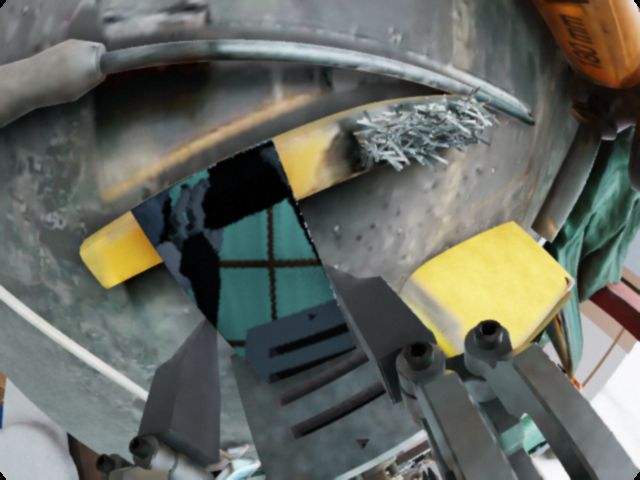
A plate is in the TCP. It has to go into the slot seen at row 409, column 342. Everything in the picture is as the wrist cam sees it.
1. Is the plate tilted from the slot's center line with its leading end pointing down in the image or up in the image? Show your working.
Leading end at (311,366)
50 mm back along its center line: (270,305)
If it were straight, that would be at (271,313)
The difference has a component of 8.5 px up in the image
At about 2.0 px/mm, that's 8.5 / 2.0 = 4.2 mm
Its rear end leans asin(4.2 / 50) = 5° that way, so its leading end points down in the image
=> Down

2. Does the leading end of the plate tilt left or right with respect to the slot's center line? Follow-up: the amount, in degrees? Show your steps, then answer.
Leading end at (311,366)
50 mm back along its center line: (270,305)
If it were straight, that would be at (271,313)
The difference has a component of 2.6 px left
At about 2.3 px/mm, that's 2.6 / 2.3 = 1.1 mm
Its rear end leans asin(1.1 / 50) = 1° that way, so its leading end points right
=> Right, 1 degree

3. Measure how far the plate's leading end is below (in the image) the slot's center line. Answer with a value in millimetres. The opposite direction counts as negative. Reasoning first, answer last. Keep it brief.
Leading end at (311,366), slot at (342,409)
Gap along the axis ≈ 6.0 mm
Pushed straight in, it lands at (314,370)
Its miss has a component of 41.7 px up in the image
Scale that way ≈ 1.74 px/mm
Offset = 41.7 / 1.74 = 24.0 mm
=> -24.0

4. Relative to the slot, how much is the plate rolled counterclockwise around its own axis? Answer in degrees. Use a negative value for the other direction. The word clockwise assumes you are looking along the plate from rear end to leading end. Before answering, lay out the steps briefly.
Across its leading end, its midline runs from (268,382) to (355,346)
Matched to the slot, that would run from (269,386) to (353,343)
So it's rolled about 6° clockwise
=> -6
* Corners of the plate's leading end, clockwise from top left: (267,380), (354,345), (356,348), (268,384)
